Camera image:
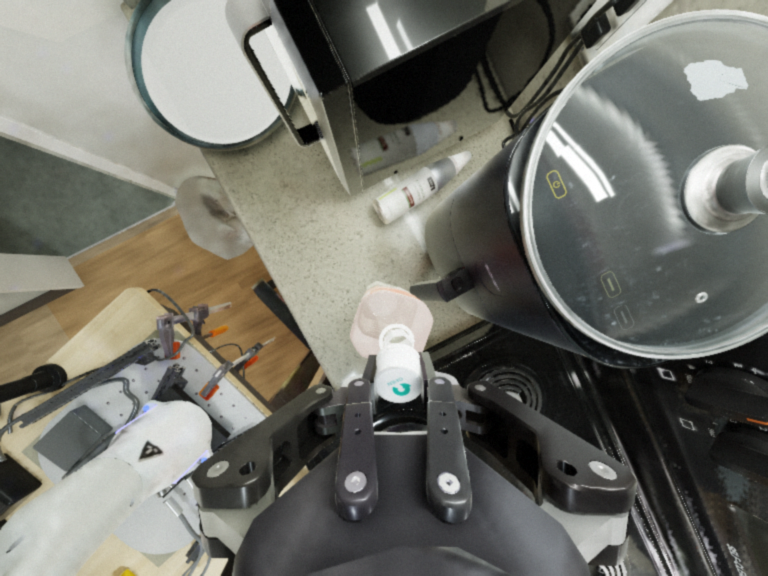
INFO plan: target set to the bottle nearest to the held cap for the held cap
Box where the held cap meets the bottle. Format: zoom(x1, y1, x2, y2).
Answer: zoom(330, 310, 430, 410)
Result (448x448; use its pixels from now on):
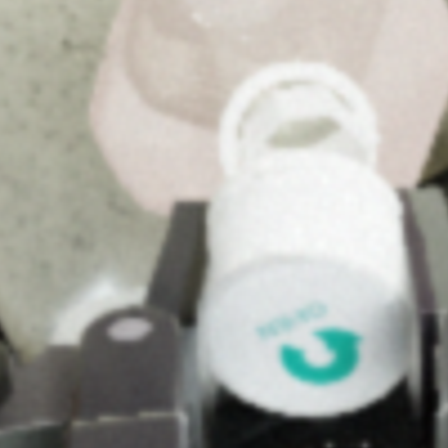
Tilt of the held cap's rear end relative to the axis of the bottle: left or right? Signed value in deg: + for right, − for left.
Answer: -9
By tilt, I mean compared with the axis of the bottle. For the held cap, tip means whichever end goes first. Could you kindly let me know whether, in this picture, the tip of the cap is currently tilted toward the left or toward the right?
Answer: The tip is tilted toward the right.
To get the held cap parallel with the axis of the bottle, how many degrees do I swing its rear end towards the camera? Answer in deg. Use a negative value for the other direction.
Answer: 16
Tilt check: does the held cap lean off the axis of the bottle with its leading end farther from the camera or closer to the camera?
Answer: Closer
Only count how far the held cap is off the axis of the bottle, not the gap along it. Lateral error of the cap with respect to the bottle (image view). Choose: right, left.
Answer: Left
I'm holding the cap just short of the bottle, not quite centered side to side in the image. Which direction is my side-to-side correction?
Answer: Rightward.
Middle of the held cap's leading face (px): [305, 231]
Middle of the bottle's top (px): [311, 172]
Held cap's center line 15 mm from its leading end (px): [308, 302]
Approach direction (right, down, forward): [-0.04, -0.07, 1.00]
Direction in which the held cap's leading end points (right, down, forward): [0.03, -0.37, 0.93]
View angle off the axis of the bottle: 20°
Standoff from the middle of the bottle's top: 29.0 mm
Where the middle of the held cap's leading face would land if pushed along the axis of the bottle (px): [289, 169]
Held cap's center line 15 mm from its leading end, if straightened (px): [317, 273]
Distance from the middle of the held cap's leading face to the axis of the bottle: 4.1 mm
